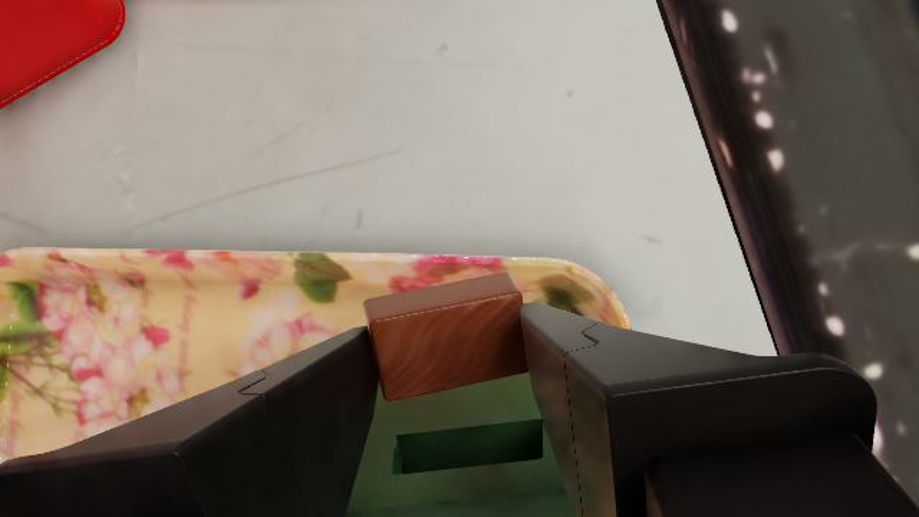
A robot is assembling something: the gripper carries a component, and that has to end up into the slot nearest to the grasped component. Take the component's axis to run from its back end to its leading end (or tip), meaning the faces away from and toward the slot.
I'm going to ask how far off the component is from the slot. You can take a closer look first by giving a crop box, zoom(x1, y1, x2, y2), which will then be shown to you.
zoom(330, 197, 650, 517)
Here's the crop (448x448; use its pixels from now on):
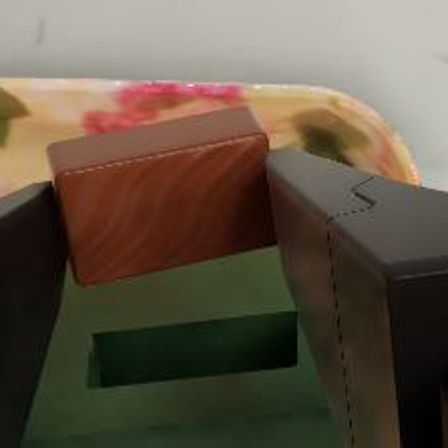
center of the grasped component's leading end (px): (176, 257)
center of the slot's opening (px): (191, 348)
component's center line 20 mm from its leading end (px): (156, 140)
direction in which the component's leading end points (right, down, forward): [0.16, 0.97, 0.21]
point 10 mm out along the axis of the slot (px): (183, 297)
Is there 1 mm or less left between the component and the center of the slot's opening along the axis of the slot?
no
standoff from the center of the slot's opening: 17.6 mm
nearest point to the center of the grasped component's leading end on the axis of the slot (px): (175, 256)
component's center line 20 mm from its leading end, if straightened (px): (156, 144)
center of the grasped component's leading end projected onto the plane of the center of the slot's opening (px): (192, 349)
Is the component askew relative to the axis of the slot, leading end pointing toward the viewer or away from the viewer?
toward
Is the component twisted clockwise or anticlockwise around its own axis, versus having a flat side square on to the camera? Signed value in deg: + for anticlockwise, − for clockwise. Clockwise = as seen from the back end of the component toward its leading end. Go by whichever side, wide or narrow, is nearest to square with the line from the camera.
5
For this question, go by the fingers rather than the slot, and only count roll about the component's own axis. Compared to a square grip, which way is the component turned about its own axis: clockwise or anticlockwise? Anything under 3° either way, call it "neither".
anticlockwise
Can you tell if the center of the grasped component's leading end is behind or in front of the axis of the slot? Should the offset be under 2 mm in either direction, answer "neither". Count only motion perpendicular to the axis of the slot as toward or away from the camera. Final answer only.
neither
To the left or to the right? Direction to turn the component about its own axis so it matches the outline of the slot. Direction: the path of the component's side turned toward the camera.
left
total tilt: 5°
